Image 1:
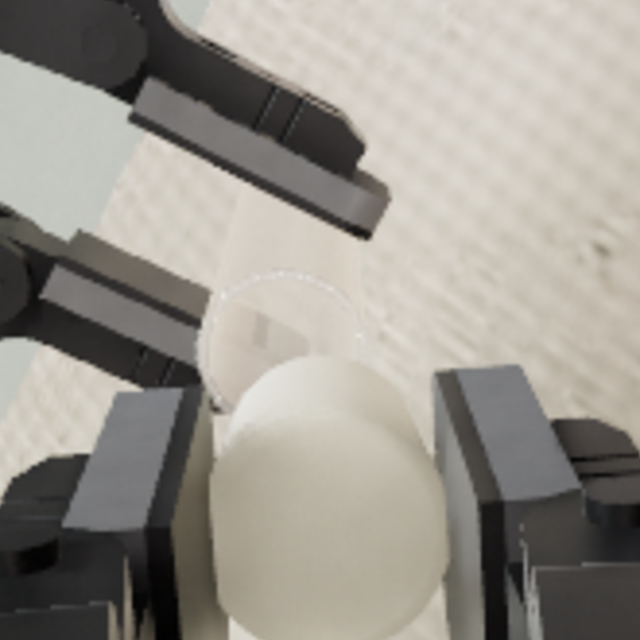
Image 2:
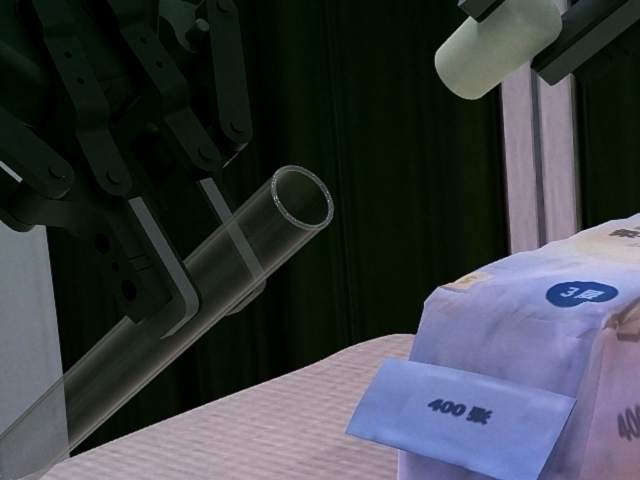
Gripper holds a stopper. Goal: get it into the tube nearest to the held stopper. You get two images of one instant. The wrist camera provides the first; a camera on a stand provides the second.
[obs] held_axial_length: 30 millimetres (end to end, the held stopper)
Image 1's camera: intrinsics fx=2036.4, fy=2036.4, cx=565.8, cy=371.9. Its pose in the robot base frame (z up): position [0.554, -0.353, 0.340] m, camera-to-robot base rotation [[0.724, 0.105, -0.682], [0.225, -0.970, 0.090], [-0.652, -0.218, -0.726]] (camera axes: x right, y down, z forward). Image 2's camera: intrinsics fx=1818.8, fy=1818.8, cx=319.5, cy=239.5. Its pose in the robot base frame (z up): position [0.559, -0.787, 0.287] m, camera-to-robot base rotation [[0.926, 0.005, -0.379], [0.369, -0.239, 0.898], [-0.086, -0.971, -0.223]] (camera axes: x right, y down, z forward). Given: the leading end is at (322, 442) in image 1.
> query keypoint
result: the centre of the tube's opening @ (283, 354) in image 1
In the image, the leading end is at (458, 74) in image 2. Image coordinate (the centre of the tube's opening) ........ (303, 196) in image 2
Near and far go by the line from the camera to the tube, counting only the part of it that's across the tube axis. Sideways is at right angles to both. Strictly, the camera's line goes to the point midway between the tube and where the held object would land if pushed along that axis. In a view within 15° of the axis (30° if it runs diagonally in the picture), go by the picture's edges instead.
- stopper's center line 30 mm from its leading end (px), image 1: (325, 538)
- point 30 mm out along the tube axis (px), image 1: (277, 417)
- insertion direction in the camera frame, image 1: [-0.11, -0.23, 0.97]
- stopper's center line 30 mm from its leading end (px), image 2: (534, 6)
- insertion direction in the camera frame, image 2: [-0.55, 0.49, 0.67]
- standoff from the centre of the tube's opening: 61 mm
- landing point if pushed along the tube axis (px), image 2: (324, 196)
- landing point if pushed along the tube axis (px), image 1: (324, 306)
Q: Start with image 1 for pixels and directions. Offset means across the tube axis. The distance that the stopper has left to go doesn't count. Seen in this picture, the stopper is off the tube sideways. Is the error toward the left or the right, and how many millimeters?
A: Toward the right, 5 mm
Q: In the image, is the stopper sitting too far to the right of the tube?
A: Yes
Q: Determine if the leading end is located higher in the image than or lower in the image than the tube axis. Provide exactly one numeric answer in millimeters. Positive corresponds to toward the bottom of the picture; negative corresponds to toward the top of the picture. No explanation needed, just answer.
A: -6
